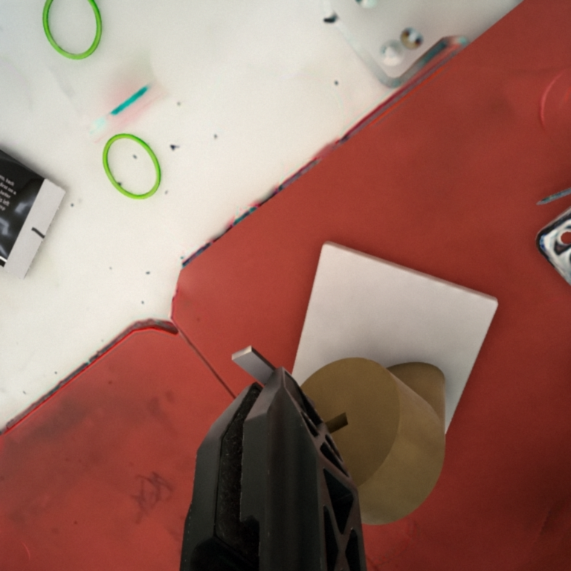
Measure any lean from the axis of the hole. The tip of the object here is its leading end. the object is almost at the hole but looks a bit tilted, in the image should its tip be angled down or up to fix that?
its tip should be angled up.
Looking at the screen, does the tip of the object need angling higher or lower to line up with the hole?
Higher
